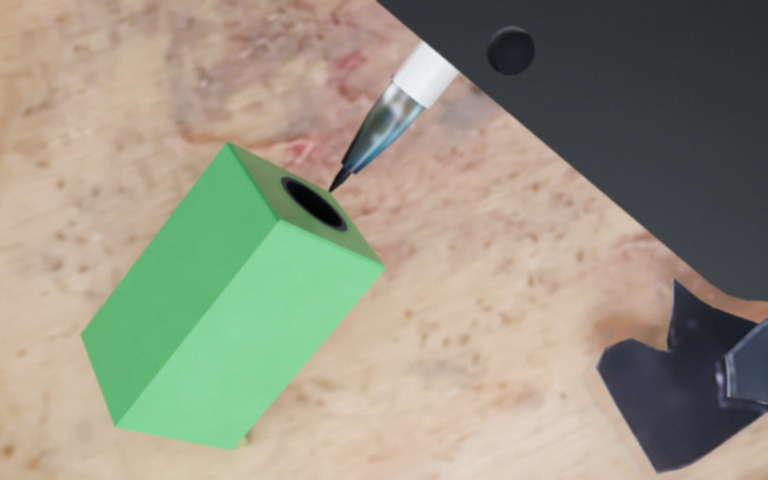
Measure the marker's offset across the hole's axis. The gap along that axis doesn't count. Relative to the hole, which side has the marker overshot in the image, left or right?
Right
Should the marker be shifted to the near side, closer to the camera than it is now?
Yes
